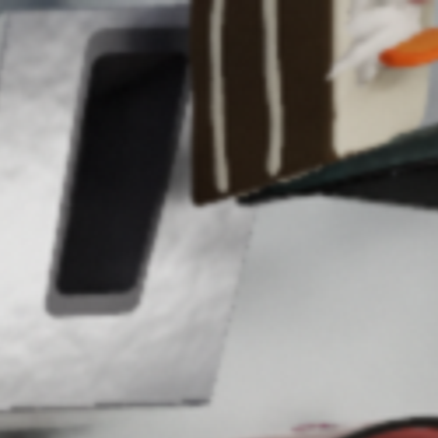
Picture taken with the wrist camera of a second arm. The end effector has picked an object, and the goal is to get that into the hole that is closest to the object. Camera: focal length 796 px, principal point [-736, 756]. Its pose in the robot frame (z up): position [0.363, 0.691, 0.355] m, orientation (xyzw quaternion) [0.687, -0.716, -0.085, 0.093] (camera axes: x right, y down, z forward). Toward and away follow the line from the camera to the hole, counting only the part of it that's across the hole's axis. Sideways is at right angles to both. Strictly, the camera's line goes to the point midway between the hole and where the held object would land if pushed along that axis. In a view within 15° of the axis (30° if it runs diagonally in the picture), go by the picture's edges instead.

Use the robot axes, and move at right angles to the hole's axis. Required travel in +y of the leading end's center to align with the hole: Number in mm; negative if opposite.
3.1

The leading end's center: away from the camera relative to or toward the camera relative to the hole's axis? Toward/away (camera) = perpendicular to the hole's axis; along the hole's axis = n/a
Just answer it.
away

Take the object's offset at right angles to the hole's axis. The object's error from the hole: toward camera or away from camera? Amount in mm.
Away from camera, 8.6 mm.

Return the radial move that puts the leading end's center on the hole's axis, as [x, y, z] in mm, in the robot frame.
[-15.4, 3.1, 0.0]

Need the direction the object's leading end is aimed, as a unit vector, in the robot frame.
[0.02, -0.04, -1.00]

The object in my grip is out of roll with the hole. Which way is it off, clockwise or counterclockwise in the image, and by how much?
Counterclockwise, by 14.1°.

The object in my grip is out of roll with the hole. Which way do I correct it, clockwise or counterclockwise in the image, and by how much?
Clockwise, by 14.1°.

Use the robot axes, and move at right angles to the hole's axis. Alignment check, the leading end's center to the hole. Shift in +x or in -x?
-x

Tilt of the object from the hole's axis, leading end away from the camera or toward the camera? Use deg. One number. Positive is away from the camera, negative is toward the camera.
2.9

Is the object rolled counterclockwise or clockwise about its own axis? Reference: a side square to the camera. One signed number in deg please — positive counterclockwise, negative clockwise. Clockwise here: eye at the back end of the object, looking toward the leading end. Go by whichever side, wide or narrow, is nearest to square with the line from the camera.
-8.4

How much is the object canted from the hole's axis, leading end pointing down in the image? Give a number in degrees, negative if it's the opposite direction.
-0.3

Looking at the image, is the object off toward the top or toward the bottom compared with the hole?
It's off toward the top of the image.

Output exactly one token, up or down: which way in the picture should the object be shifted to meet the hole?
down
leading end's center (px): [229, 77]
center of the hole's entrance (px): [118, 177]
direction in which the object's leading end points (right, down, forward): [0.03, -0.27, 0.96]
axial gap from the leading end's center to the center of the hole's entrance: 24.7 mm
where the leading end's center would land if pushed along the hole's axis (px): [138, 121]
